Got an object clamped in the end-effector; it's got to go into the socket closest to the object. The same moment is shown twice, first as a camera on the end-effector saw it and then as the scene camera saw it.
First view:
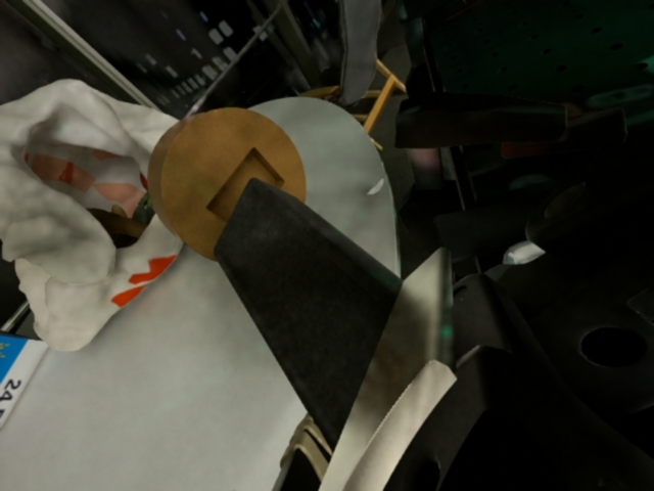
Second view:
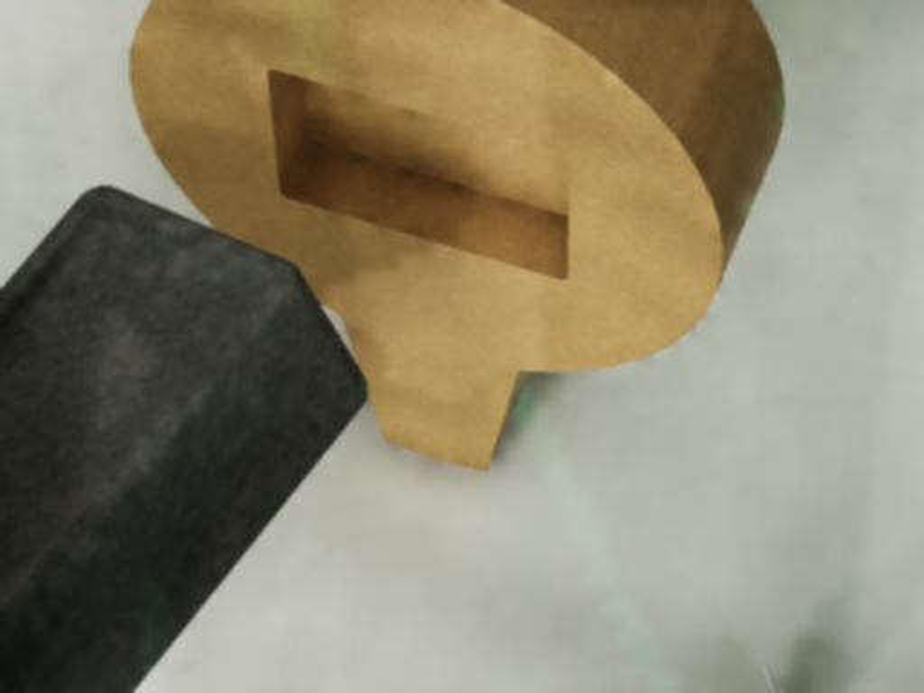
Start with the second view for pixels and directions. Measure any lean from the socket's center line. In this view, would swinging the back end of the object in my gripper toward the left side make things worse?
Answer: Yes
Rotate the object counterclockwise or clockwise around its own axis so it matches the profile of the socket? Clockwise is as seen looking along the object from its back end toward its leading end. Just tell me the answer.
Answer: Clockwise
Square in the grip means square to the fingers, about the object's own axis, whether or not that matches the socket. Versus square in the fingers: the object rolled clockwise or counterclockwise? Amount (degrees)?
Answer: 8° counterclockwise
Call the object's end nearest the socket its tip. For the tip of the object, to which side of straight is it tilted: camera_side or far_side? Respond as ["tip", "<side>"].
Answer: ["tip", "camera_side"]
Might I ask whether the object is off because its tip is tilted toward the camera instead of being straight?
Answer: Yes
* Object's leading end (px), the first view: (254, 222)
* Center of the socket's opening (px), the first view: (249, 193)
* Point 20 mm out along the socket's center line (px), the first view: (265, 197)
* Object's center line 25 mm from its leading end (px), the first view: (275, 244)
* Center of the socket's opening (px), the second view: (419, 176)
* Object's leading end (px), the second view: (237, 280)
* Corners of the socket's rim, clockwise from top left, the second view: (266, 67), (568, 155), (567, 281), (280, 196)
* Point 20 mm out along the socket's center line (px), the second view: (374, 270)
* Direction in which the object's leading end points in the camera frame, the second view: [0.59, -0.74, 0.33]
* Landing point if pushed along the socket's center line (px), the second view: (311, 134)
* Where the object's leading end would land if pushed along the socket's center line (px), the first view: (230, 212)
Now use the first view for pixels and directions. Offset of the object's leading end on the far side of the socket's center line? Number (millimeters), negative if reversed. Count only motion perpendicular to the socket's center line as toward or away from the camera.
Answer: -10
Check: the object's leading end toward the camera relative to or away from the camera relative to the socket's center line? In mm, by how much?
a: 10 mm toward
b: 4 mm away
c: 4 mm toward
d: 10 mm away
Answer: a
